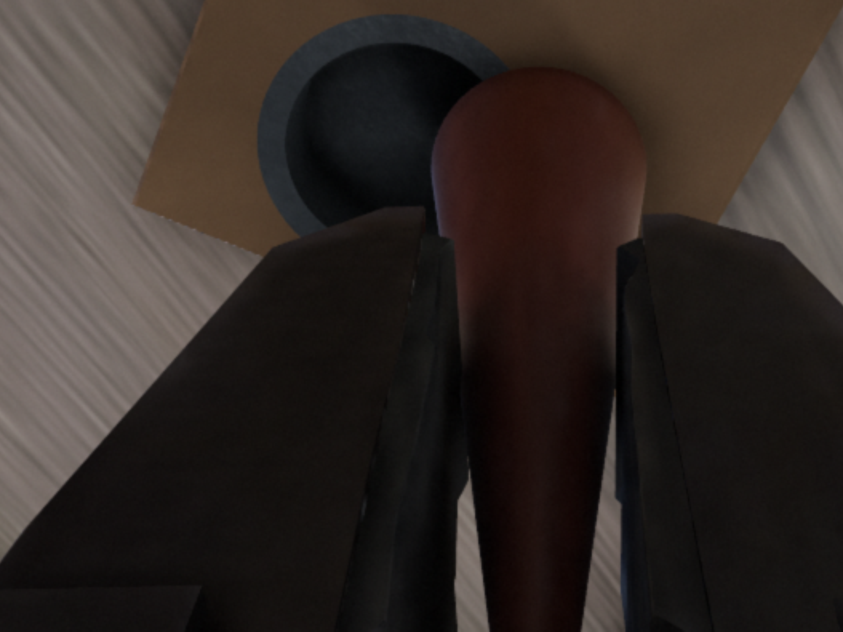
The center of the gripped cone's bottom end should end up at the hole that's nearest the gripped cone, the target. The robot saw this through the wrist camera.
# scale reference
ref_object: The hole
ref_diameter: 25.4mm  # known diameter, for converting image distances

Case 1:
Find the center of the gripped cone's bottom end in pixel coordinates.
[539, 169]

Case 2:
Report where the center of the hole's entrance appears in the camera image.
[399, 152]

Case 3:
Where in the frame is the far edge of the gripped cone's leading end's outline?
[521, 265]

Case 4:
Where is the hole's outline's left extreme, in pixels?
[285, 135]

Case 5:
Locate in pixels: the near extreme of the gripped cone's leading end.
[557, 66]

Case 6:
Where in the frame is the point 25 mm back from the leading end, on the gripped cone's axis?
[540, 265]

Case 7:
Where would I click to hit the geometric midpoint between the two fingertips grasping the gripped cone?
[537, 345]

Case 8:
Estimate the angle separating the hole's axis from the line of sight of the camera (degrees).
22

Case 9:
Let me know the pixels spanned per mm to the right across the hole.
9.0

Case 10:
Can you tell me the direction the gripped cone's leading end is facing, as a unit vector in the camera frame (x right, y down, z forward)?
[-0.01, -0.35, 0.94]

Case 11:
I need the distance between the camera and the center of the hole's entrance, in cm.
12.1 cm

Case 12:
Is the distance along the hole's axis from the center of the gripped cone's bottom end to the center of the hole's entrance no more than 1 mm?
yes

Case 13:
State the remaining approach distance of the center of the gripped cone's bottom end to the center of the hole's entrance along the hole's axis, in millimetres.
0.4 mm

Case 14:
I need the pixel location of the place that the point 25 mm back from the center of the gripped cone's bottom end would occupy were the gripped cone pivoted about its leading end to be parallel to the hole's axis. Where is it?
[540, 270]

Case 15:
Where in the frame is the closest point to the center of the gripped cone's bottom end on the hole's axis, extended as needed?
[398, 154]

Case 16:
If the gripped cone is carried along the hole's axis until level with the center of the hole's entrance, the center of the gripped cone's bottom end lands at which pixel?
[539, 167]

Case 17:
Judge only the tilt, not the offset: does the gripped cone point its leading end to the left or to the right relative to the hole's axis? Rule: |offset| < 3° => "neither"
neither

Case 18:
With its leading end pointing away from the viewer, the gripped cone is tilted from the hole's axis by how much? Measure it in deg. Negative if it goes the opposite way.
1
